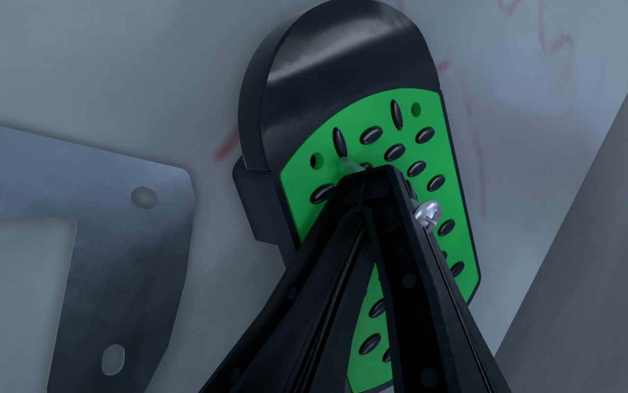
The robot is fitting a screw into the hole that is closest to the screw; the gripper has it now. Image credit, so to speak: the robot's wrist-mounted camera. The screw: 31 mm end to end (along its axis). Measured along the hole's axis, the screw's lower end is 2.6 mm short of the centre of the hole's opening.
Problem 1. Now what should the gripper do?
Tilt the screw's tail end 20° up in the image and 3° away from the camera, pivoting on its leading end. Shift the screw 5.7 mm toward the camera. Then slide it straight in.
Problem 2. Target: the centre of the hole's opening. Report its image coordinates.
(317, 161)
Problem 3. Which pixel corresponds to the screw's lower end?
(342, 163)
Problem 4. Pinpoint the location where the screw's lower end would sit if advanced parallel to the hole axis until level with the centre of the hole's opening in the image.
(335, 163)
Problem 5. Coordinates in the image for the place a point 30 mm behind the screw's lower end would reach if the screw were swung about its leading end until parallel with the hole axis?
(442, 166)
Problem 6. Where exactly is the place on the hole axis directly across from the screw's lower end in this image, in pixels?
(323, 161)
